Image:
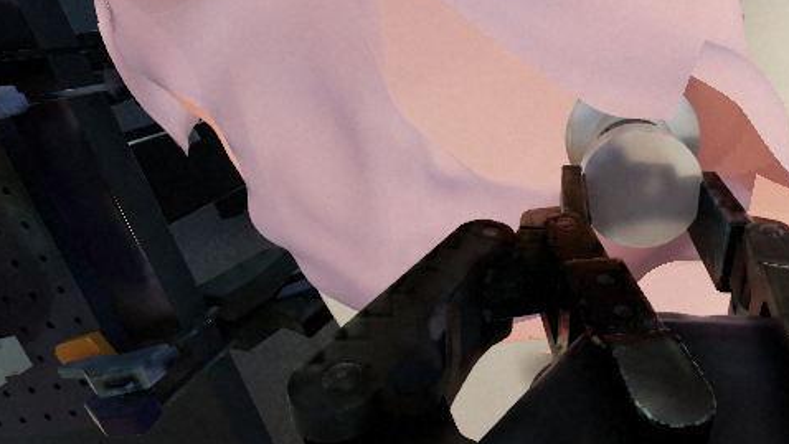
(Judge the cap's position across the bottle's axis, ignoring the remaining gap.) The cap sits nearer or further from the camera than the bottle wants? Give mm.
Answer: Further, 2.6 mm.
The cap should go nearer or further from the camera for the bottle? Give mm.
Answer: Nearer, 2.6 mm.
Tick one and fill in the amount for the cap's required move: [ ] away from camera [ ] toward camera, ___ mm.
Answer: Toward camera, 2.6 mm
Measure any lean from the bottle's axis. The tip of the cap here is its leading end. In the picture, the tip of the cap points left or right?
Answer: left
